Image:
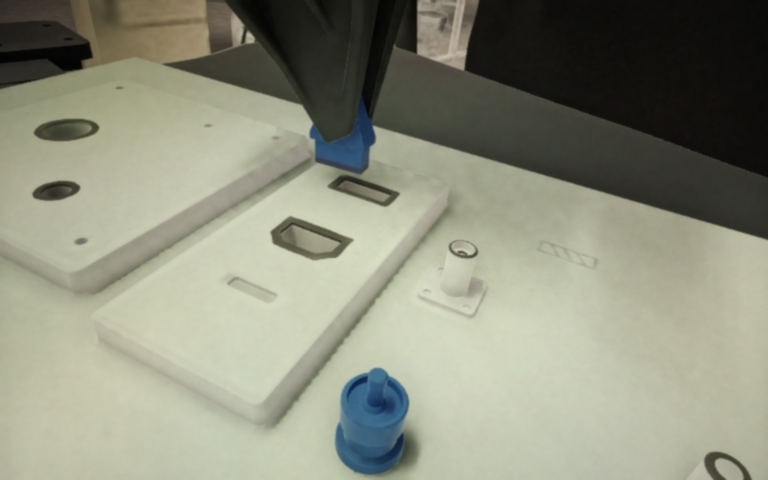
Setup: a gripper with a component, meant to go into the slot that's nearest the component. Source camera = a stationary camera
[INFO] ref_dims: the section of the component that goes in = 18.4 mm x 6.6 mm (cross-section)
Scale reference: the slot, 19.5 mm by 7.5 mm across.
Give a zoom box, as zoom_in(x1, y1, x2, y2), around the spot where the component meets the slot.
zoom_in(250, 70, 430, 250)
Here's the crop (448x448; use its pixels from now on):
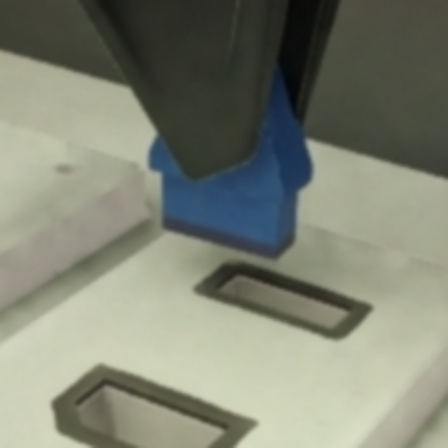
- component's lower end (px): [228, 236]
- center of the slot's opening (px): [283, 298]
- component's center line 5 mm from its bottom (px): [229, 204]
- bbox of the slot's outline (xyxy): [212, 269, 354, 329]
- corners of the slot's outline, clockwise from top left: [212, 288], [238, 269], [354, 307], [332, 329]
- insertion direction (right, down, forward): [-0.10, 0.82, 0.57]
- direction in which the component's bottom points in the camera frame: [-0.08, 0.82, 0.57]
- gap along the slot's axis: 6.5 mm
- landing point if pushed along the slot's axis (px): [226, 275]
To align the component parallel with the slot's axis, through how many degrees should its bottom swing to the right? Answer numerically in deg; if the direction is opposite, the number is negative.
-1.4
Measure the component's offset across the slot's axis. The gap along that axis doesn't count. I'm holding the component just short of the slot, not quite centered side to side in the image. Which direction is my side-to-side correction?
Rightward.
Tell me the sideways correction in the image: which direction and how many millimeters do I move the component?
Right, 8.7 mm
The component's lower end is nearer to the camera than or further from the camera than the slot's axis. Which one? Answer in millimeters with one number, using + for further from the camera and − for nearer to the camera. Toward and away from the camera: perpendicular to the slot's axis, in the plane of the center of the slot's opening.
5.5
